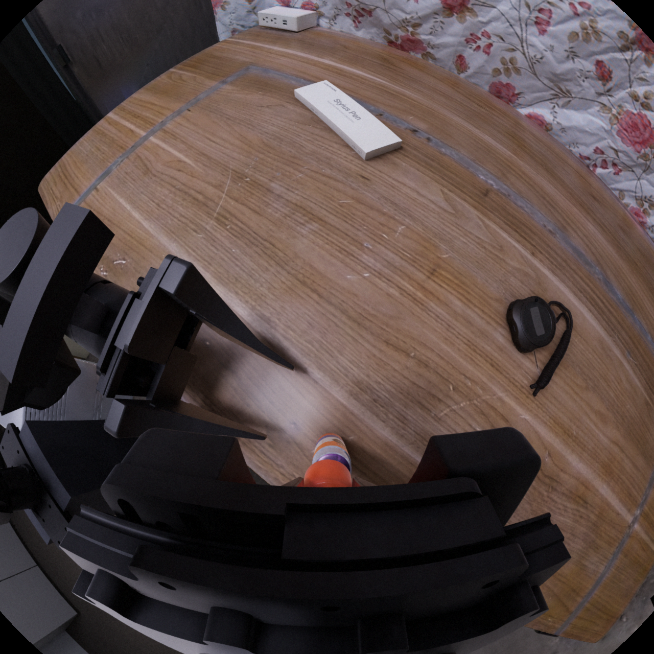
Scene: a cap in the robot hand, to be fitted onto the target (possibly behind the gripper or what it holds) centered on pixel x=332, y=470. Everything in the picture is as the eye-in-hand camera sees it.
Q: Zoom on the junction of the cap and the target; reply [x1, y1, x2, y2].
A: [280, 420, 380, 520]
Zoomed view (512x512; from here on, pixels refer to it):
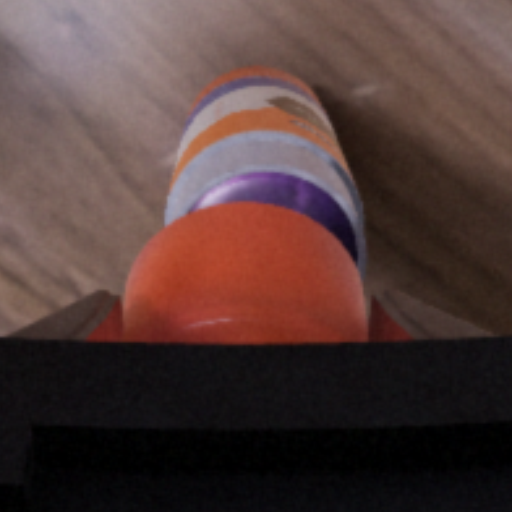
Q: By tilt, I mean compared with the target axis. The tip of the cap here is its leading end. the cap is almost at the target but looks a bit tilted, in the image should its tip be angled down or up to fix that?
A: its tip should be angled down.
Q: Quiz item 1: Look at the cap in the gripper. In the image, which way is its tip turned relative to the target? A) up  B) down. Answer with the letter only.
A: A
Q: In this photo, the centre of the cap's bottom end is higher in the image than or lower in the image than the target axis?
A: lower
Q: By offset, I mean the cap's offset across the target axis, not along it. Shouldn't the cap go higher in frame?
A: Yes
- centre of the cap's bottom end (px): [244, 304]
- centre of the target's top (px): [266, 259]
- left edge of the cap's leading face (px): [124, 303]
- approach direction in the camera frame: [0.00, 0.23, 0.97]
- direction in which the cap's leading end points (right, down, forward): [-0.01, 0.00, 1.00]
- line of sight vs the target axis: 14.2°
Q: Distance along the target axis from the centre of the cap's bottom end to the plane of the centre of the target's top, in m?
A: Hard to tell from nearly end-on: roughly 0.0050 to 0.0250 m. A side view would settle it.
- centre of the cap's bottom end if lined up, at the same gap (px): [269, 287]
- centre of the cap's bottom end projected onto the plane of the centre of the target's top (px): [243, 276]
